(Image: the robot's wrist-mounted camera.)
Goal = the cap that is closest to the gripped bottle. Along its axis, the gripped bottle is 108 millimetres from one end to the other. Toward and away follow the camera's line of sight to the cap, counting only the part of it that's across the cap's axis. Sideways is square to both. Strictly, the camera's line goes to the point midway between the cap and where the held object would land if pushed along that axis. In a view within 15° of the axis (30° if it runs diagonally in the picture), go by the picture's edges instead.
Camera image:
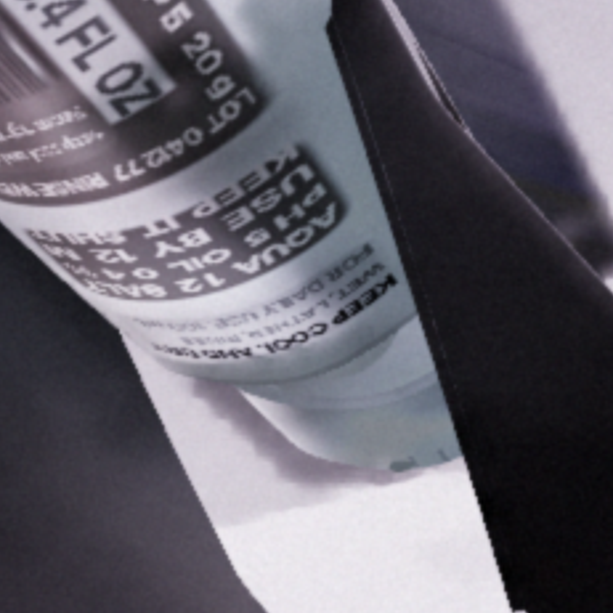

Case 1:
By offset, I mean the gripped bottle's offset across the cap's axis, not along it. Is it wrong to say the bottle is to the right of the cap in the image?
Yes

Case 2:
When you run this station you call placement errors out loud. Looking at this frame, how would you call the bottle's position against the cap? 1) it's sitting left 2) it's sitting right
1

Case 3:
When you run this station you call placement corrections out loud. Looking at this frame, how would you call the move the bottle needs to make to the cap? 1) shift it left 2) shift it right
2

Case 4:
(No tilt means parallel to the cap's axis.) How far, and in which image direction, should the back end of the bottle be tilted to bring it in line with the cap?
2° to the right
